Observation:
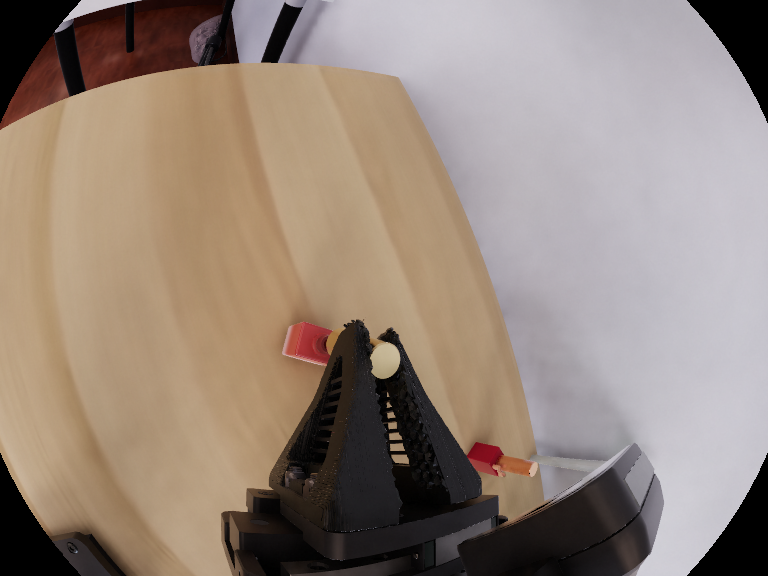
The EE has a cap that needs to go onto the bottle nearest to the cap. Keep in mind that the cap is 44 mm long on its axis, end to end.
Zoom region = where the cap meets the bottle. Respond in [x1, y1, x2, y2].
[290, 300, 390, 400]
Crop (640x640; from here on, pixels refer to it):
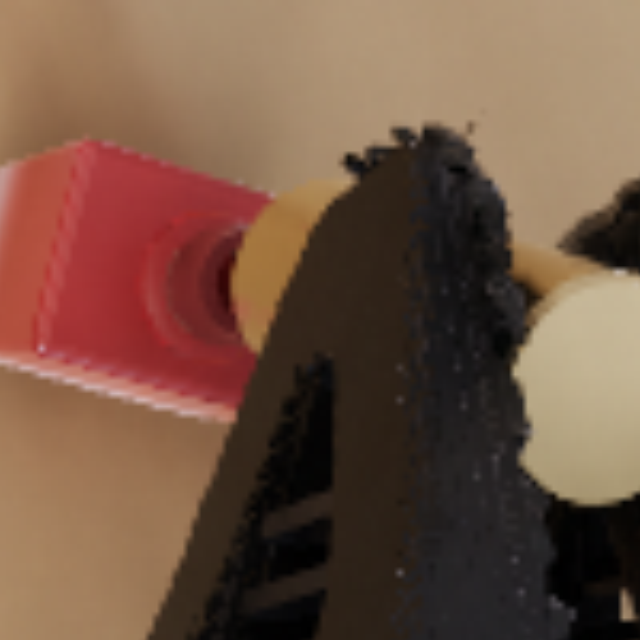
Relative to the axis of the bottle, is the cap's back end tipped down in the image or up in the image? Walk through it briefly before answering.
Leading end at [331, 282]
30 mm back along its center line: [504, 353]
If it were straight, that would be at [512, 268]
The difference has a component of 83.2 px down in the image
At about 14.81 px/mm, that's 83.2 / 14.81 = 5.6 mm
Its back end leans asin(5.6 / 30) = 11° that way, so its leading end points up in the image
Answer: Down
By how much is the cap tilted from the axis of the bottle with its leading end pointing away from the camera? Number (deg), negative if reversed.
2
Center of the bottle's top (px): [251, 285]
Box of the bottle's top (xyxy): [198, 229, 302, 341]
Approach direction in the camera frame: [-0.53, 0.20, 0.82]
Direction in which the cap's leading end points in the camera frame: [-0.51, 0.01, 0.86]
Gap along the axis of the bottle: 18.7 mm
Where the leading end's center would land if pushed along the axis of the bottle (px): [248, 288]
